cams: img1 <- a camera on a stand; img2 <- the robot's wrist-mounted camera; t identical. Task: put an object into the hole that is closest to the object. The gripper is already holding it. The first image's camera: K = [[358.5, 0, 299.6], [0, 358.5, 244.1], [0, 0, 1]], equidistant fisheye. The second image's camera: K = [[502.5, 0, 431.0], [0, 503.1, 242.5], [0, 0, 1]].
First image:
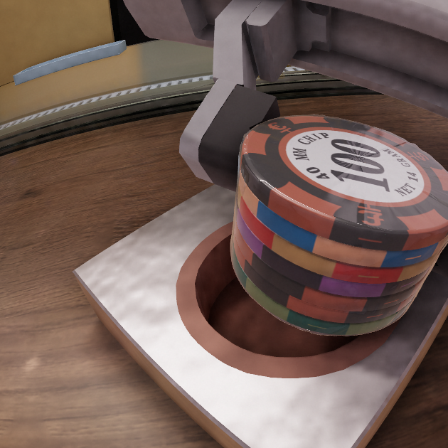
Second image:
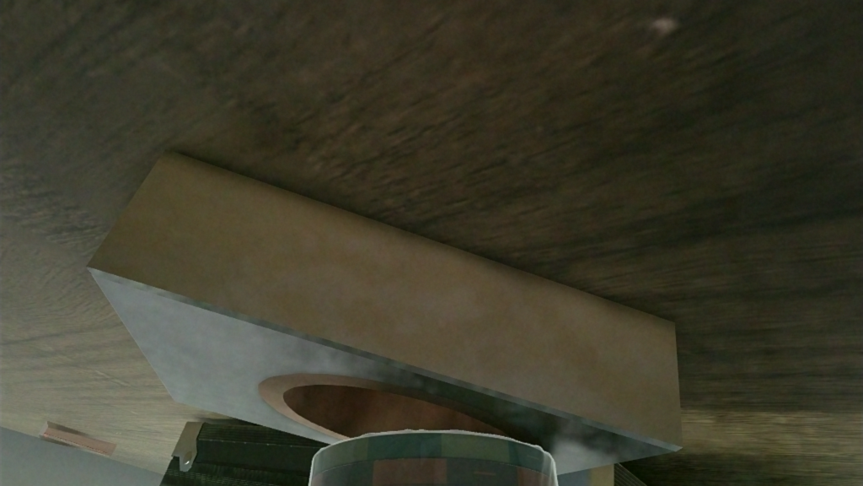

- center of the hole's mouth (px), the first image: (291, 274)
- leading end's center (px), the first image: (326, 260)
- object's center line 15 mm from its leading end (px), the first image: (344, 203)
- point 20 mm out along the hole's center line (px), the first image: (288, 199)
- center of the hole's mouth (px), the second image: (399, 429)
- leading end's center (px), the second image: (433, 461)
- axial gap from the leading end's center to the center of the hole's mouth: 4.6 mm
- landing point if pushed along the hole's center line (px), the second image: (438, 434)
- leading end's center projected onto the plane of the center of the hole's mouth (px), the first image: (325, 275)
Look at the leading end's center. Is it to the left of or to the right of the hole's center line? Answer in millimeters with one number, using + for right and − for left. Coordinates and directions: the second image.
7.0
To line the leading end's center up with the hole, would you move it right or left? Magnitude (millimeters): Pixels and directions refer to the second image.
left, 7.0 mm
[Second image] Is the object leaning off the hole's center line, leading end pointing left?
yes
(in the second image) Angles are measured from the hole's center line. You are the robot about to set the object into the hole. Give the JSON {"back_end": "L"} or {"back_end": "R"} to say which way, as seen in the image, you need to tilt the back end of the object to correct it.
{"back_end": "L"}
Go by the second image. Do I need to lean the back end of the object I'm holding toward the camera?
No.
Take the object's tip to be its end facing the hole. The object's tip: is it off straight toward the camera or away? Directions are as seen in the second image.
Away, by 4°.
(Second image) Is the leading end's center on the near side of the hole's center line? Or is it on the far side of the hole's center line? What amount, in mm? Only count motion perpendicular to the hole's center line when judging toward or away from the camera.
near side, 3.0 mm
